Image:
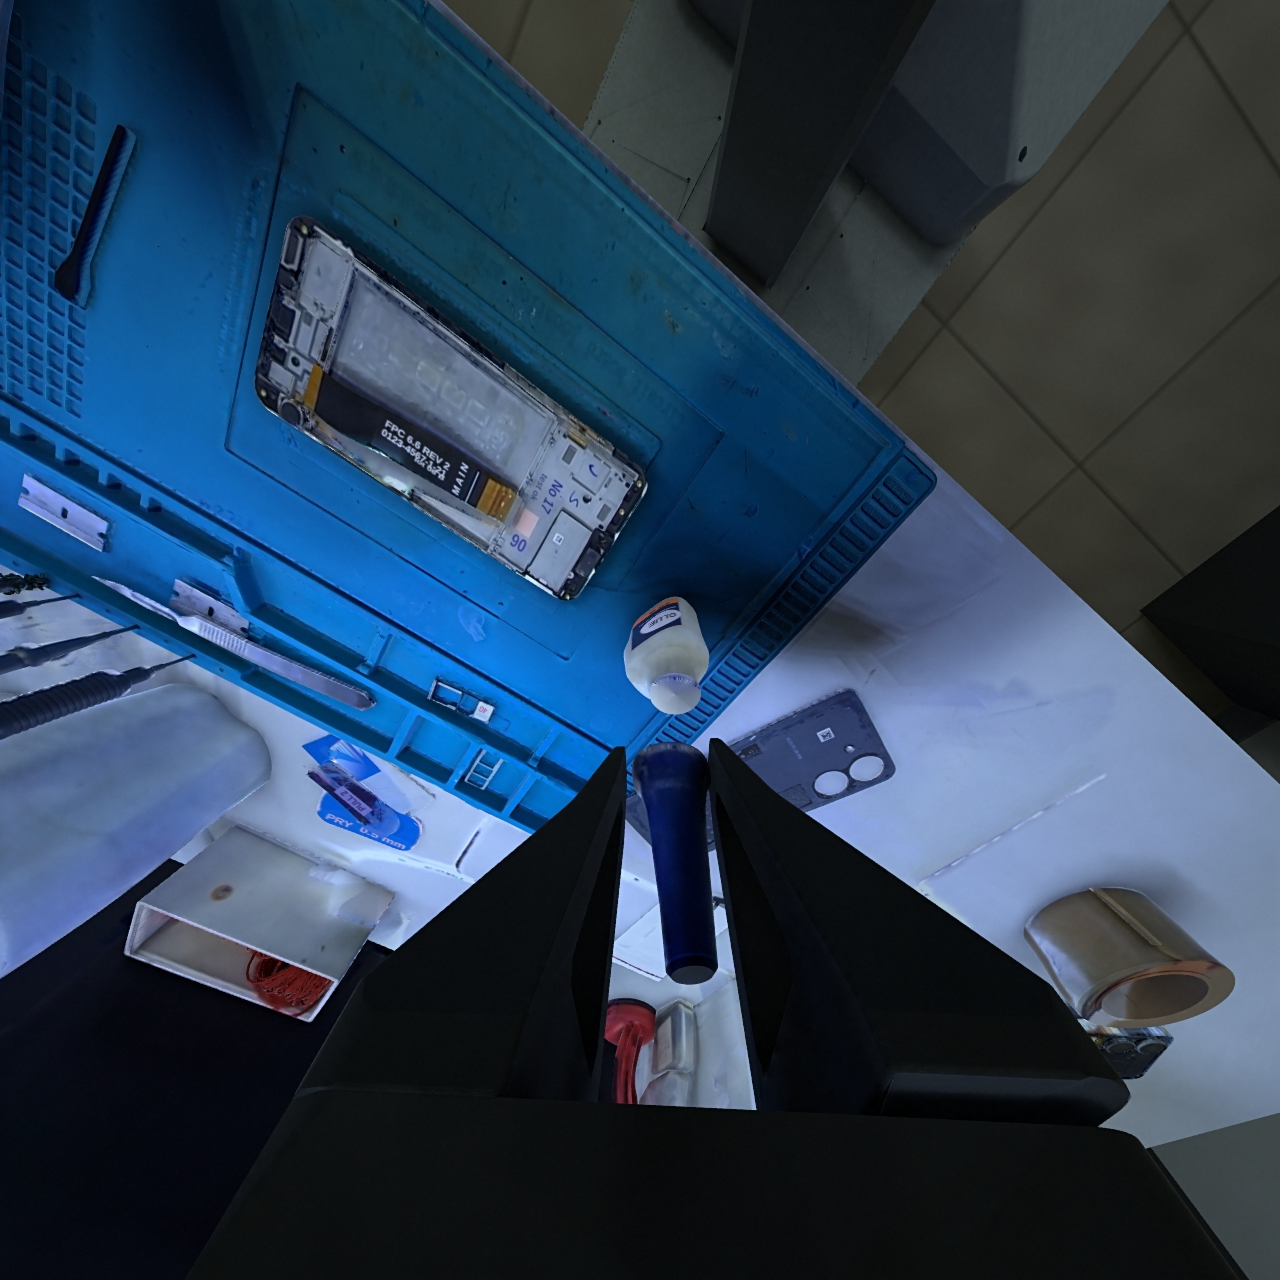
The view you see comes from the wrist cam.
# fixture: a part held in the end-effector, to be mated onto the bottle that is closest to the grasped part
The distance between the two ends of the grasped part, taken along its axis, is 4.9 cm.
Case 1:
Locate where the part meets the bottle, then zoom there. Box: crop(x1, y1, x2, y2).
crop(440, 570, 860, 990)
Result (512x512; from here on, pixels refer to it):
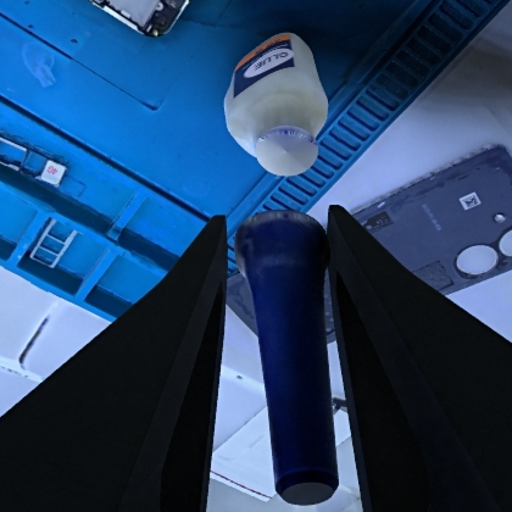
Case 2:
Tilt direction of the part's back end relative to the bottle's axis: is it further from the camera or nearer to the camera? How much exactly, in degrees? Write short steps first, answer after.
If it were straight, the part would be seen about 42° from end-on
It's seen about 48° from end-on
Its back end leans 48 - 42 = 6° further from the camera, so its leading end points nearer to the camera
=> Further, 6°
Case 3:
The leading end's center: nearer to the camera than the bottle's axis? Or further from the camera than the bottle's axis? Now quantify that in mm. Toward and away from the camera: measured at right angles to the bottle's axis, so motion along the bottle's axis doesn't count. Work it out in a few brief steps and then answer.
Leading end at [280, 240], bottle at [286, 151]
Gap along the axis ≈ 23.9 mm
Pushed straight on, it lands at [277, 182]
Its miss has a component of 30.6 px further from the camera
Scale that way ≈ 2.96 px/mm
Offset = 30.6 / 2.96 = 10.3 mm
=> Further, 10.3 mm
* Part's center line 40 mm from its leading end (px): [302, 428]
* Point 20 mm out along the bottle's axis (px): [289, 194]
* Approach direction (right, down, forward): [0.05, -0.38, 0.92]
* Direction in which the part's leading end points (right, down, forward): [-0.02, -0.48, 0.88]
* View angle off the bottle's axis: 31°
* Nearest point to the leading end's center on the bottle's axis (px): [290, 204]
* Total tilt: 7°
